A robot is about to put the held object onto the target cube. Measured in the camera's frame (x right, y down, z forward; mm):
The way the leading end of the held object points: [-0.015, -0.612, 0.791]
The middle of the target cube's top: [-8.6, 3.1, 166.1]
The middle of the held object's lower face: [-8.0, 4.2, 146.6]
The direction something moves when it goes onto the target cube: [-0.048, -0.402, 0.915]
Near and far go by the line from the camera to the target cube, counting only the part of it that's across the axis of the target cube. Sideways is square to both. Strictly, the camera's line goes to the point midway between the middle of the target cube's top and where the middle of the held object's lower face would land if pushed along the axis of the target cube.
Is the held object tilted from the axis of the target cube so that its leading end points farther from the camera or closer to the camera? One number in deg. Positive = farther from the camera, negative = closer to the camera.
-14
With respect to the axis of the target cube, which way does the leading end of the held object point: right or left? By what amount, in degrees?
Right, 2°
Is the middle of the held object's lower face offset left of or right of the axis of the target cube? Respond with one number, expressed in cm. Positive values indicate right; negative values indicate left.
-0.04
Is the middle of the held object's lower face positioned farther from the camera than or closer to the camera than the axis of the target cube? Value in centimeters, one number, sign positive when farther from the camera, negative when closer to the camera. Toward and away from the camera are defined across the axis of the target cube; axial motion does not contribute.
-0.68
